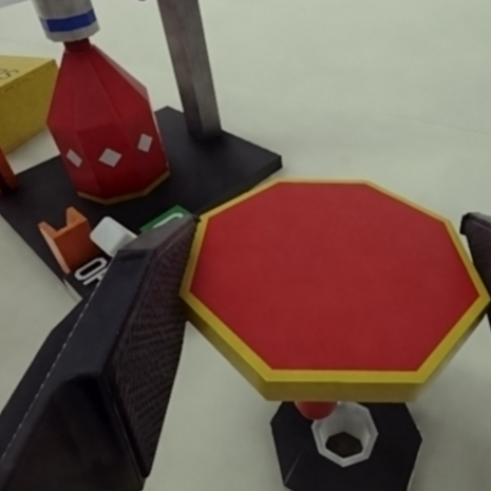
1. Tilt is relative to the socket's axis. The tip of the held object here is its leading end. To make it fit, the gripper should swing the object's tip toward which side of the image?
Right
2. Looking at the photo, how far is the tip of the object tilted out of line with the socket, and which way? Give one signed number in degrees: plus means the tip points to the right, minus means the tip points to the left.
-5.0°
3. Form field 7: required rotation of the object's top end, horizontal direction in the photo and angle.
Left, 5.0°
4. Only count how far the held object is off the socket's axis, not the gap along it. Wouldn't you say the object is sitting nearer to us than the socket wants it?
No
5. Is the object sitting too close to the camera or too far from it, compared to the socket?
Too far
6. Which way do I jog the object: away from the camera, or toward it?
toward
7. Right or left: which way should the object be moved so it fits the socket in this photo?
right
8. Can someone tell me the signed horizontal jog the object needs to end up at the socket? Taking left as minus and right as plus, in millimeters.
+9 mm
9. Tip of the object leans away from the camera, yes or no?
No
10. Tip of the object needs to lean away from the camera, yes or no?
Yes
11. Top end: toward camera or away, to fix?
toward
